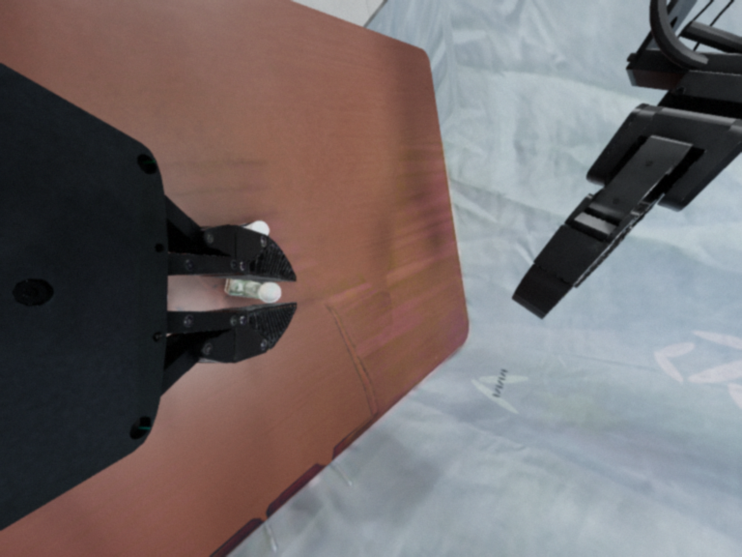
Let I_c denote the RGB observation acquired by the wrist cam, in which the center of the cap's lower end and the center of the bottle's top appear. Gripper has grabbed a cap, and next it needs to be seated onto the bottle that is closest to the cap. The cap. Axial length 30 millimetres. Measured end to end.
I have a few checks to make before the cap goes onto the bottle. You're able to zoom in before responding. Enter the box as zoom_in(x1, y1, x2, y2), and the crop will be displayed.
zoom_in(210, 240, 310, 340)
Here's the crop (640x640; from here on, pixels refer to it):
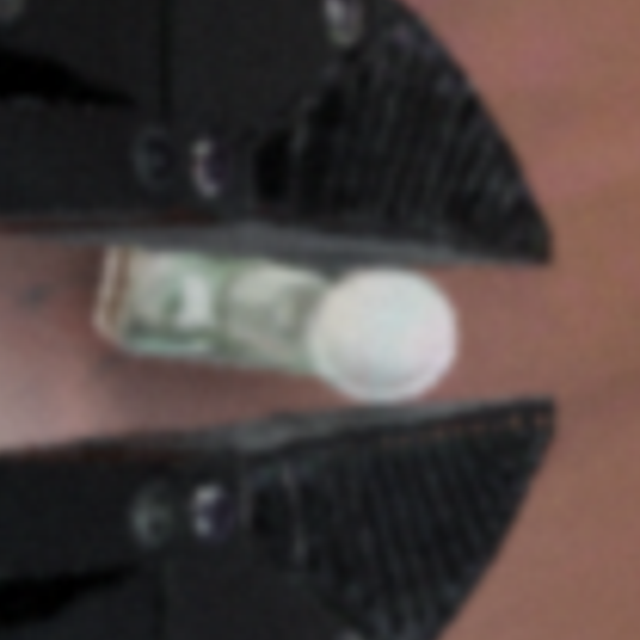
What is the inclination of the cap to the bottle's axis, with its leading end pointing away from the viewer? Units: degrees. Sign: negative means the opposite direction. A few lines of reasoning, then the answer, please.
If it were straight, the cap would be seen about 17° from end-on
It's seen about 2° from end-on
Its rear end leans 17 - 2 = 15° toward the viewer, so its leading end points away from the viewer
Answer: 15
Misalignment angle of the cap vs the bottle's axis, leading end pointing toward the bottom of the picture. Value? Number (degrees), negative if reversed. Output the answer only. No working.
1
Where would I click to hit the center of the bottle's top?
[309, 318]
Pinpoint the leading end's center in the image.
[373, 334]
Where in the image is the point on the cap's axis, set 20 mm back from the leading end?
[380, 334]
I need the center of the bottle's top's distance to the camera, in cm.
25.2 cm
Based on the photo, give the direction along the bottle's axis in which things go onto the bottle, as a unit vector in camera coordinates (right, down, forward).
[-0.63, -0.04, 0.78]
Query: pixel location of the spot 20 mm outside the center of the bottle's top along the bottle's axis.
[350, 329]
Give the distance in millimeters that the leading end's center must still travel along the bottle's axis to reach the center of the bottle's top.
Unclear at this size: about 14 to 40 mm. A closer look would settle it.
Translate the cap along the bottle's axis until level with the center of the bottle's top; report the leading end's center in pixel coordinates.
[313, 317]
